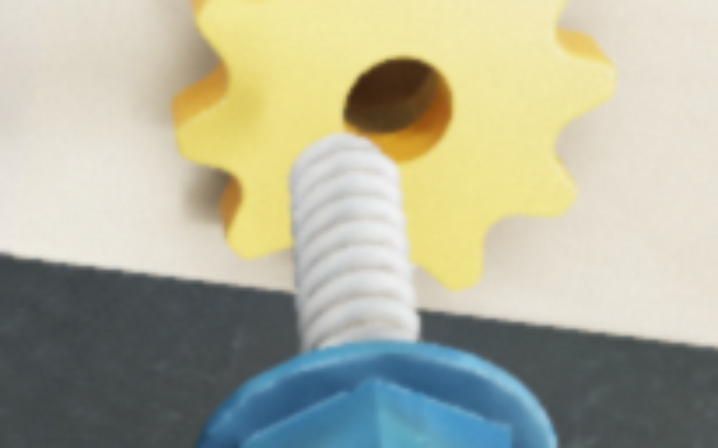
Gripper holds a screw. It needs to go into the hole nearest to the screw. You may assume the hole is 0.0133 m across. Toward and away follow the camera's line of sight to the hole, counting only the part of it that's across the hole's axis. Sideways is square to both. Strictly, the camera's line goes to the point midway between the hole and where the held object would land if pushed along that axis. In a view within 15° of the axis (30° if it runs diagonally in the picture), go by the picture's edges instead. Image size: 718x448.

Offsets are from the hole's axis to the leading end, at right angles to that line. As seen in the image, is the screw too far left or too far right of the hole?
Too far left
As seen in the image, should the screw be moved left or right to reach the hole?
Right
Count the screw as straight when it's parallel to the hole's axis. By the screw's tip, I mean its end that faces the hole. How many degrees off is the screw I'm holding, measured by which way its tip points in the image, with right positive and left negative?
9°
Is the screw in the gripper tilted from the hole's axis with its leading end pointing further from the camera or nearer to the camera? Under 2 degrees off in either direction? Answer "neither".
Nearer
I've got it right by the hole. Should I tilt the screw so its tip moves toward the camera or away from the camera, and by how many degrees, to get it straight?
Tip away from the camera, 9°
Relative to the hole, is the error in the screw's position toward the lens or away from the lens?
Toward the lens
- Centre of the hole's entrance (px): (398, 112)
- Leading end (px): (337, 174)
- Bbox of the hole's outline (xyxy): [343, 57, 452, 164]
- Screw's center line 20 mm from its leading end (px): (348, 290)
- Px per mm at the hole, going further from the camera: 7.7
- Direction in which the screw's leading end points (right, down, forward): [-0.03, -0.76, 0.65]
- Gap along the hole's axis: 17.4 mm
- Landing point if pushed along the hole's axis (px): (315, 112)
